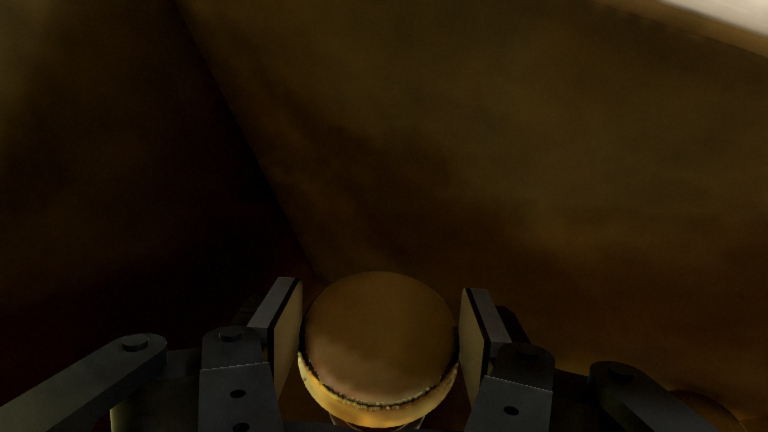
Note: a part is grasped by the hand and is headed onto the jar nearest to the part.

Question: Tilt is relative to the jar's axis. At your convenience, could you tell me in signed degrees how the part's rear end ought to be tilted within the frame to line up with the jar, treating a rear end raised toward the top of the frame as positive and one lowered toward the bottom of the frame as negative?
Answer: -15°

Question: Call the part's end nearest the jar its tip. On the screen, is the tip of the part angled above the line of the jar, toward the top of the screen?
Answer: No

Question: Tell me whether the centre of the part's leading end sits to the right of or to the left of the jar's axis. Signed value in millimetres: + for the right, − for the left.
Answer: 0

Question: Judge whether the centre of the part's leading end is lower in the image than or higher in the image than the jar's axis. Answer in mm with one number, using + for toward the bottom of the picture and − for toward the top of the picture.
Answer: 7

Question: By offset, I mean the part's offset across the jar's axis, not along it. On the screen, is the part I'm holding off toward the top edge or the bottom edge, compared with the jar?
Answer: bottom
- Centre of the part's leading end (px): (378, 349)
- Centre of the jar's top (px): (377, 378)
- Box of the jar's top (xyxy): [330, 331, 425, 429]
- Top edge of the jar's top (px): (377, 330)
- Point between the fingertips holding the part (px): (380, 317)
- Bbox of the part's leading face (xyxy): [297, 286, 458, 429]
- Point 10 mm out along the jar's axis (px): (377, 373)
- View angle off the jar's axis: 13 deg
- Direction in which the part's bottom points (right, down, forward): [-0.04, 0.72, 0.69]

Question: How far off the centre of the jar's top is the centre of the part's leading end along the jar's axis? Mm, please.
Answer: Hard to tell from nearly end-on: roughly 59 to 84 mm. A look from the side would settle it.
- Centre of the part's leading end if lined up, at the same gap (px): (377, 328)
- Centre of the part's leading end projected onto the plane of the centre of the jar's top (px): (378, 394)
